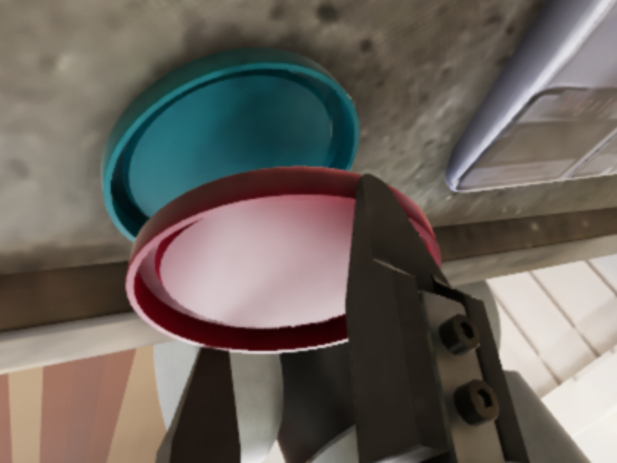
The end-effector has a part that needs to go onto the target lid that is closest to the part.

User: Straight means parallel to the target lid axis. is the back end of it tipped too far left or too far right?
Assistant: left

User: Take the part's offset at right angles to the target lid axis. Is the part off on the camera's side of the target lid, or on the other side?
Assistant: the other side

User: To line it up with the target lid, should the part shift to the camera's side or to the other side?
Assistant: the camera's side

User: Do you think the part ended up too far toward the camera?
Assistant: No
